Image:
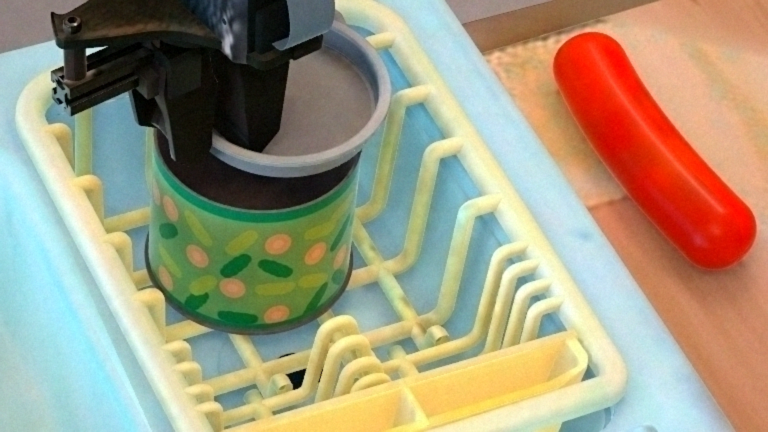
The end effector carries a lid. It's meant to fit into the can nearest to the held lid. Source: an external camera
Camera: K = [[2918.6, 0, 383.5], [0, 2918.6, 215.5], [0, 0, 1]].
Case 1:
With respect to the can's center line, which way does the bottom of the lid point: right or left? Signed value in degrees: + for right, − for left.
0
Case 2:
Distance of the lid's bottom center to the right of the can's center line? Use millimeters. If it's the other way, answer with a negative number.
6
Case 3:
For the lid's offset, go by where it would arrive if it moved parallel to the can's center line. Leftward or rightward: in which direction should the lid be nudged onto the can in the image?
Leftward
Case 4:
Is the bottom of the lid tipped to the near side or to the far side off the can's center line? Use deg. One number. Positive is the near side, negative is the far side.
-1
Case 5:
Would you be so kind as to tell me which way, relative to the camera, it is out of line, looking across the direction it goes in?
Away from the camera
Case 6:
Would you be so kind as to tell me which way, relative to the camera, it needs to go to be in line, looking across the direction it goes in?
Toward the camera
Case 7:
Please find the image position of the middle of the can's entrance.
(258, 136)
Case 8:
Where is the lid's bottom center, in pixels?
(281, 107)
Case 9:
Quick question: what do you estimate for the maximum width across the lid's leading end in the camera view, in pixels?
192 px
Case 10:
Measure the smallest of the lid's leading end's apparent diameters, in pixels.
138 px
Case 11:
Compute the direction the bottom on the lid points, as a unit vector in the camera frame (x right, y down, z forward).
[-0.09, 0.66, 0.74]
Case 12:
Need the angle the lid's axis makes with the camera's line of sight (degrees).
44°
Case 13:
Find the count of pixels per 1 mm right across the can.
3.3
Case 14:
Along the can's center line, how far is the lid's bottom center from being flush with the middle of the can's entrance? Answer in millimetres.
5 mm
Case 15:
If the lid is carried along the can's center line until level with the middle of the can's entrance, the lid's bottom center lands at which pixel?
(280, 119)
